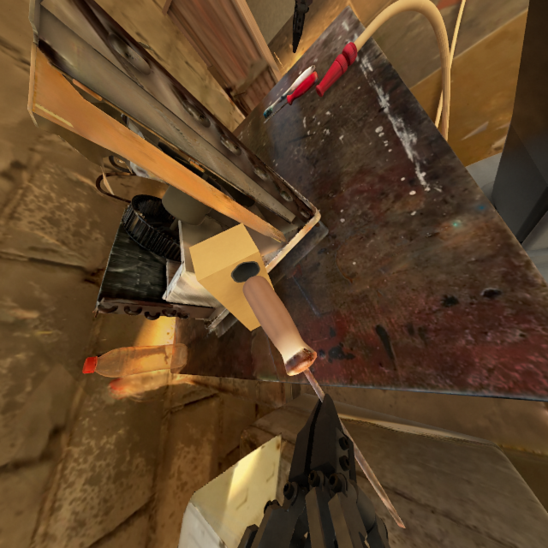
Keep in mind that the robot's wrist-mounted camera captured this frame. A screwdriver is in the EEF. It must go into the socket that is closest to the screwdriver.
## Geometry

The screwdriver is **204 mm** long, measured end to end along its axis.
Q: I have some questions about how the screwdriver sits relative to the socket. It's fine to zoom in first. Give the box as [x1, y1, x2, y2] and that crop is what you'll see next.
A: [190, 210, 380, 400]
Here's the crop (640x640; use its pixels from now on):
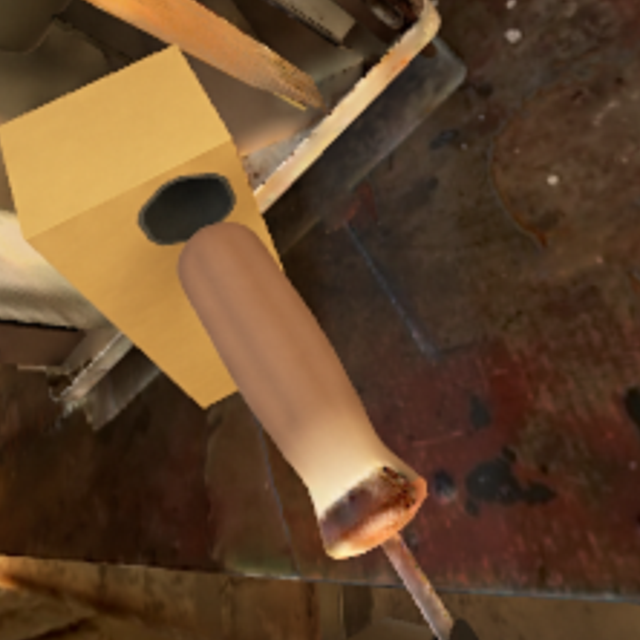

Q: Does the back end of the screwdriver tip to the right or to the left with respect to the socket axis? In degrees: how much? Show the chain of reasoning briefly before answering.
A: Leading end at (208, 240)
50 mm back along its center line: (283, 362)
If it were straight, that would be at (267, 364)
The difference has a component of 15.3 px to the right
At about 3.36 px/mm, that's 15.3 / 3.36 = 4.6 mm
Its back end leans asin(4.6 / 50) = 5° that way, so its leading end points to the left
Answer: 5° right

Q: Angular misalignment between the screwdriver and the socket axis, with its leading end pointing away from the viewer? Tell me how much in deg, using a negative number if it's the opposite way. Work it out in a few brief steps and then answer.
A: Leading end at (208, 240)
50 mm back along its center line: (283, 362)
If it were straight, that would be at (267, 364)
The difference has a component of 6.7 px away from the viewer
At about 1.31 px/mm, that's 6.7 / 1.31 = 5.1 mm
Its back end leans asin(5.1 / 50) = 6° that way, so its leading end points toward the viewer
Answer: -6
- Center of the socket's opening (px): (188, 210)
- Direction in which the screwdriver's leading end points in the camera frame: [-0.52, -0.72, 0.47]
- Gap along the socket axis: 16.4 mm
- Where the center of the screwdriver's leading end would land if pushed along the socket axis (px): (191, 207)
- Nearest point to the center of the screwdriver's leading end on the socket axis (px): (204, 244)
